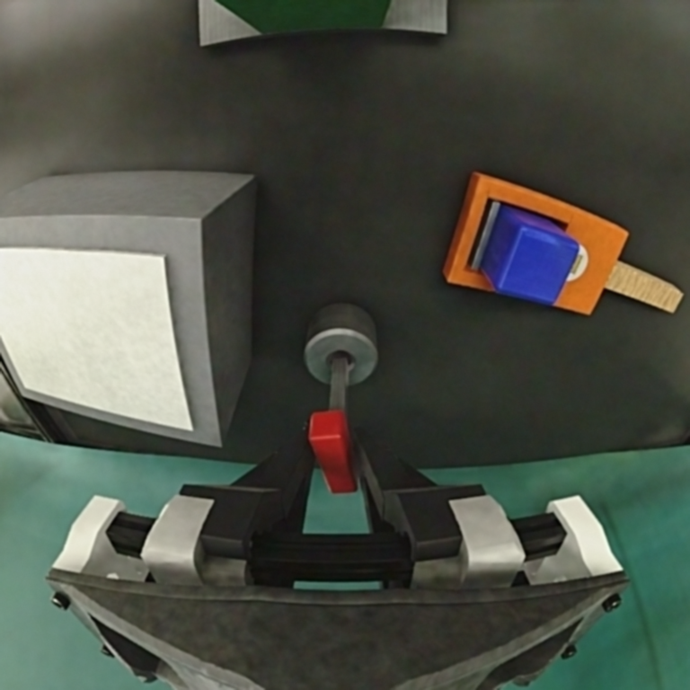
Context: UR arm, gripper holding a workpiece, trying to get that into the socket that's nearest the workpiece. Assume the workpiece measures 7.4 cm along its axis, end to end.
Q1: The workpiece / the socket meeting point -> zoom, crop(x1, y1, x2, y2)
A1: crop(290, 330, 390, 430)
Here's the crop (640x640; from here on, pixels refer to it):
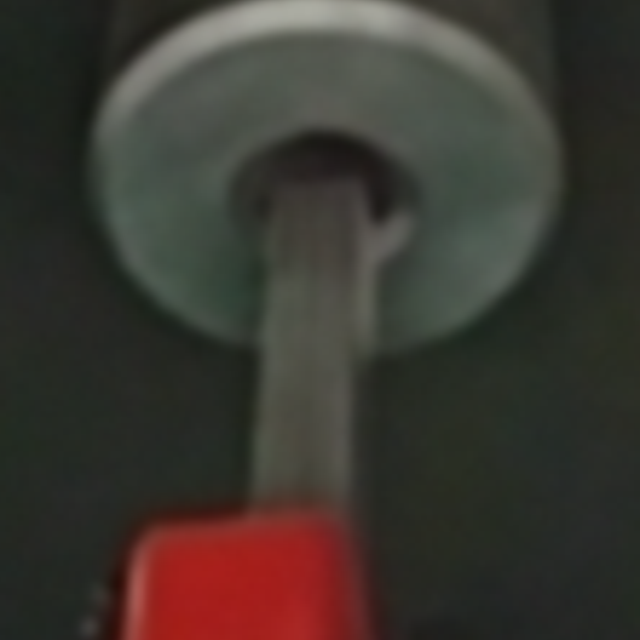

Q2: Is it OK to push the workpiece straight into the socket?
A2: Yes. It's lined up and straight, so push it straight in.

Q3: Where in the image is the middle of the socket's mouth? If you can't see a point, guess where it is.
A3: (323, 202)

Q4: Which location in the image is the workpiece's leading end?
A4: (325, 211)

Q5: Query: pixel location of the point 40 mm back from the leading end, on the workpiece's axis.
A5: (309, 532)

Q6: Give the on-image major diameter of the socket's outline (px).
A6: 179 px

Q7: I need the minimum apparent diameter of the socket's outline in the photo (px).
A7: 135 px

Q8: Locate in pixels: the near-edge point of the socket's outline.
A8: (327, 132)

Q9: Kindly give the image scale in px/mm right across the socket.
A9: 10.9

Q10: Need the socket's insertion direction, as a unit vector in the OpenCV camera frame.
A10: [0.02, -0.61, 0.79]

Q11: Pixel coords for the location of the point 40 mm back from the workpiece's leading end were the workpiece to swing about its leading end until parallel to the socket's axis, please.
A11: (308, 537)

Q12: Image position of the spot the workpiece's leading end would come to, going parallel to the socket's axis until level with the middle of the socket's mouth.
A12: (325, 204)
